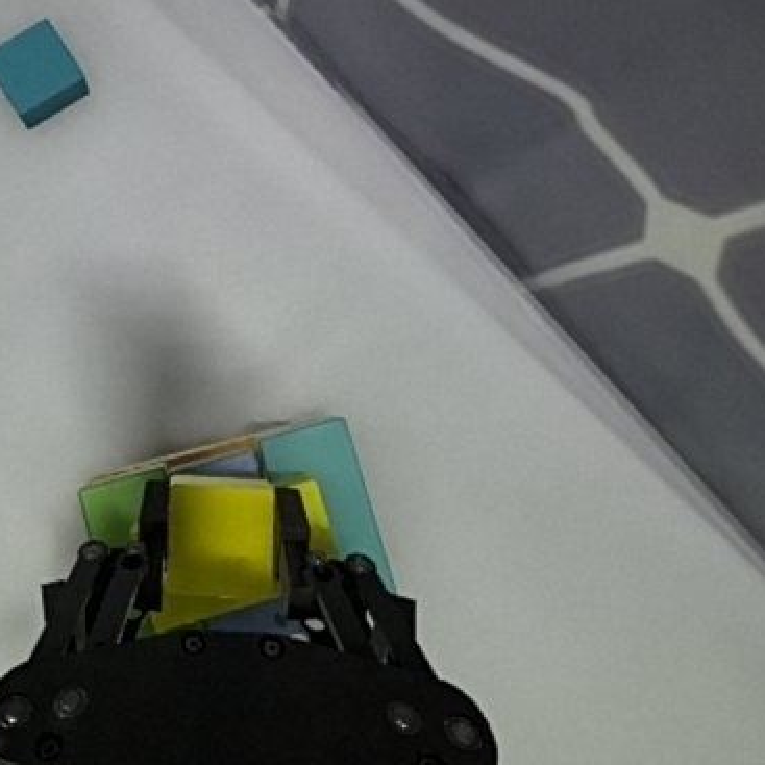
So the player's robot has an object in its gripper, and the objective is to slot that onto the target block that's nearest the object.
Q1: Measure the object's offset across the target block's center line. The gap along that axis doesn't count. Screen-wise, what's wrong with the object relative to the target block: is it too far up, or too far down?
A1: It's too far up on the screen.
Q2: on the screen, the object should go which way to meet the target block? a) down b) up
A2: a
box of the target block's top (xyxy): [128, 477, 346, 634]
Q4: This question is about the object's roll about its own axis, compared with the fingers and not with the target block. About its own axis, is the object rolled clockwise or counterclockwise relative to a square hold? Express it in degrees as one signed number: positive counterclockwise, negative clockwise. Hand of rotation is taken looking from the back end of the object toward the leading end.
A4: -1
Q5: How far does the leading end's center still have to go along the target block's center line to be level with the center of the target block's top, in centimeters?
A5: Hard to tell from nearly end-on: probably 0.00 to 2.10 cm. A look from the side would settle it.
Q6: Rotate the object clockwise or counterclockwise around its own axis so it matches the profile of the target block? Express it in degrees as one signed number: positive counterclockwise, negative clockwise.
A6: 19
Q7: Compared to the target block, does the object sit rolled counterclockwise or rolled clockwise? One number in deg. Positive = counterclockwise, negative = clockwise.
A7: -19
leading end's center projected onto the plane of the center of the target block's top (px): [217, 526]
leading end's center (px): [218, 528]
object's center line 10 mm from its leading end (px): [219, 537]
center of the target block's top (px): [236, 554]
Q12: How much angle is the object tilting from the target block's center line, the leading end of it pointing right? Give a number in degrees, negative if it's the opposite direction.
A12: 0
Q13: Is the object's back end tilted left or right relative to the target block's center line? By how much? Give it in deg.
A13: 0°
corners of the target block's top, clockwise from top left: [128, 532], [315, 477], [346, 578], [155, 634]
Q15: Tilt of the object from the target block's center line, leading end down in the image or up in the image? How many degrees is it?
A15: up, 2°
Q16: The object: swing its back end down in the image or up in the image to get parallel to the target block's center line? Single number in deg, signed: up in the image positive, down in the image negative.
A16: 2
